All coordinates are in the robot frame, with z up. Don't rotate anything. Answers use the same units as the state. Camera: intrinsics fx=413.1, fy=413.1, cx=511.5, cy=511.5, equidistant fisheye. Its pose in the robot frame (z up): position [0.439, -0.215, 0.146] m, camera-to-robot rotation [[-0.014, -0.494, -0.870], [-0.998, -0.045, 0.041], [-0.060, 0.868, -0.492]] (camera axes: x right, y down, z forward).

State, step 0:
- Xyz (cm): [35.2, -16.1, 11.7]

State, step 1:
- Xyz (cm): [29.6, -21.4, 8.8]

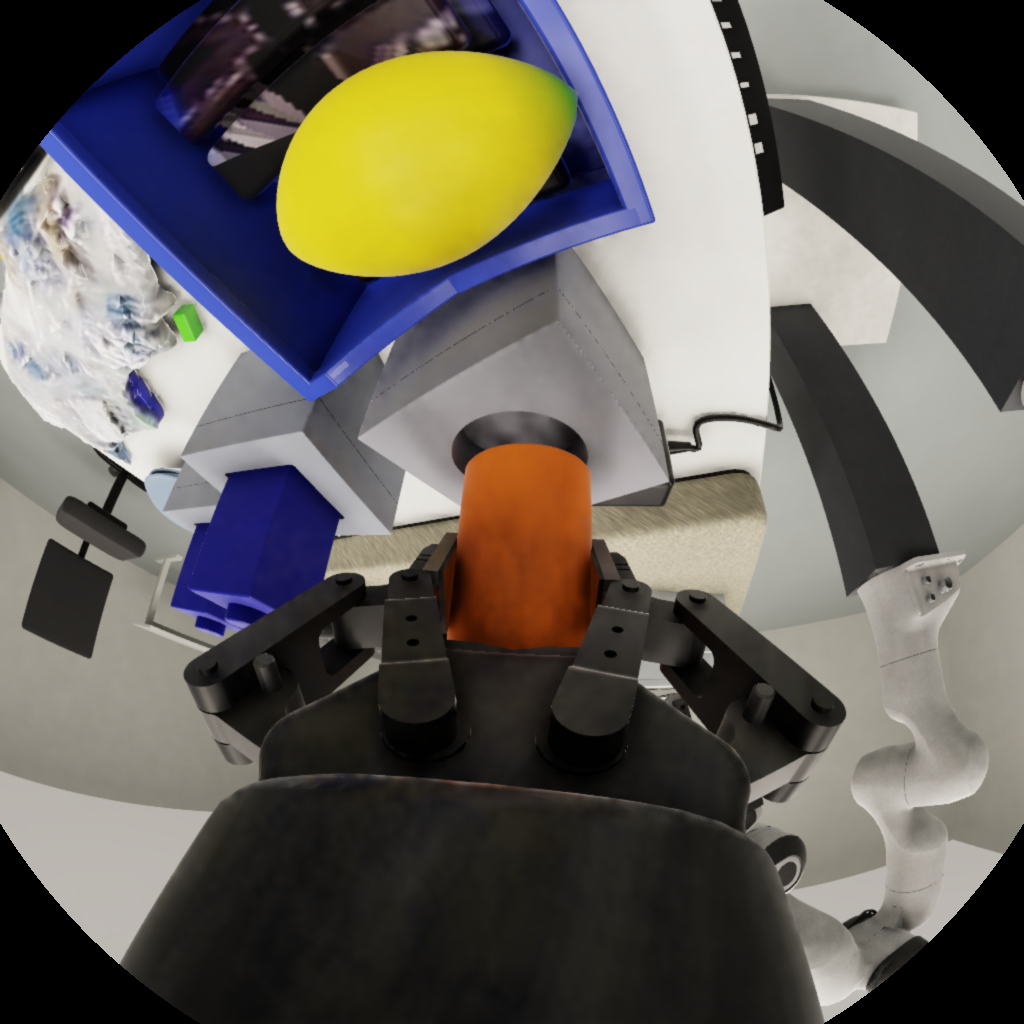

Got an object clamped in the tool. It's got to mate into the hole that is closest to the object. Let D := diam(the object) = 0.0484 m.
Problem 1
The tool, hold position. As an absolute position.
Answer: [29.6, -21.4, 8.8]

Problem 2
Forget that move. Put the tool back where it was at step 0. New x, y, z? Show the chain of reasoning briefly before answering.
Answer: Now at [29.6, -21.4, 8.8]
Move by [5.6, 5.3, 2.9]
x: 29.6 + 5.6 = 35.2
y: -21.4 + 5.3 = -16.1
z: 8.8 + 2.9 = 11.7
Answer: [35.2, -16.1, 11.7]

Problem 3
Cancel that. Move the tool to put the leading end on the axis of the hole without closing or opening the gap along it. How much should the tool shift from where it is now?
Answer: [0.3, 0.4, 0.0]
